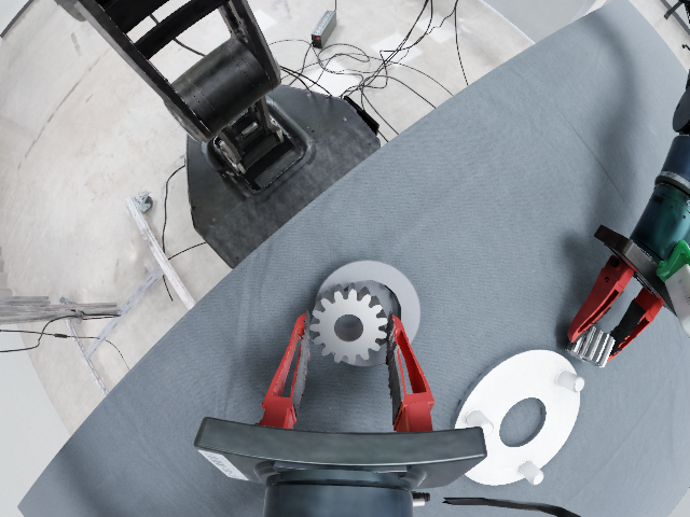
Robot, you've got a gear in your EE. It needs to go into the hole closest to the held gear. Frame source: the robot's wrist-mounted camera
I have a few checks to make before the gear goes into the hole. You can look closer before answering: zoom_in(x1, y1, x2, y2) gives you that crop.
zoom_in(250, 240, 450, 440)
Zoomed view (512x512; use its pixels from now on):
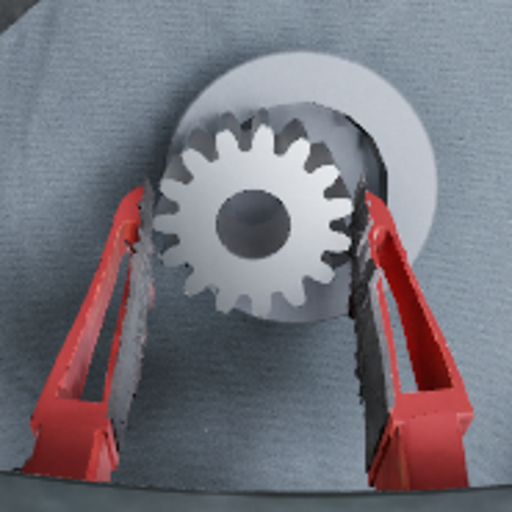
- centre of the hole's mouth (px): (300, 190)
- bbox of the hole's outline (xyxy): [211, 102, 387, 275]
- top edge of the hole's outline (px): (300, 101)
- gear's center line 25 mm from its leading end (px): (253, 224)
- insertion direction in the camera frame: [0.02, 0.08, 1.00]
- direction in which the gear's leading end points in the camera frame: [0.01, -0.06, 1.00]

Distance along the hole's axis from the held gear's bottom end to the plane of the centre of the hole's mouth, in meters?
Can't tell exactly from nearly end-on: probably 0.0000 to 0.0170 m. A look from the side would settle it.
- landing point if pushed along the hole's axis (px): (253, 192)

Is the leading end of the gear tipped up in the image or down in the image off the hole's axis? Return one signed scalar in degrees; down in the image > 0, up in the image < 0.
-8

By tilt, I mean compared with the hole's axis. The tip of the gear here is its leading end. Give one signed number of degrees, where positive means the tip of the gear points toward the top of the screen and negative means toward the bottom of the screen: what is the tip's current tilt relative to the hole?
8

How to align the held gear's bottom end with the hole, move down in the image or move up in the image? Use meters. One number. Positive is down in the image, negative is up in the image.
-0.0006
